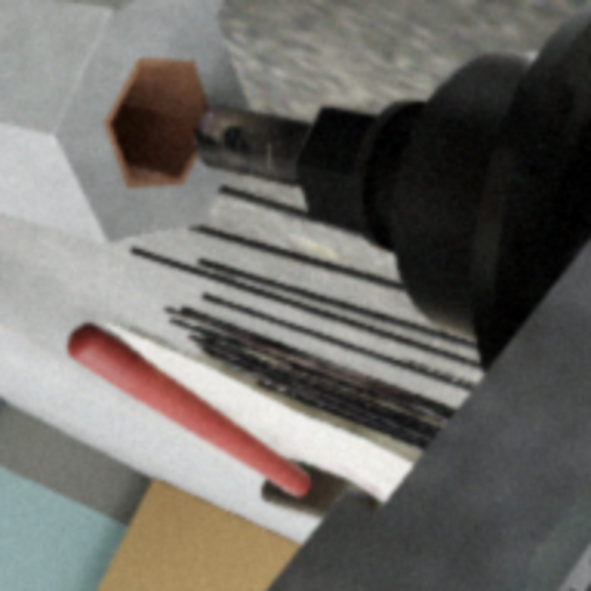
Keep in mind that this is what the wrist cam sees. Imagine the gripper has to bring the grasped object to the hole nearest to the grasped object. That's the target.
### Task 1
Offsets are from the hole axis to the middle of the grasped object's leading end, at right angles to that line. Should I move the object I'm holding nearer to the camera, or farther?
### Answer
I should move it nearer.

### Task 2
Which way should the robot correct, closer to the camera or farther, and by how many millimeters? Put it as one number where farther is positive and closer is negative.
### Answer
-7.1 mm
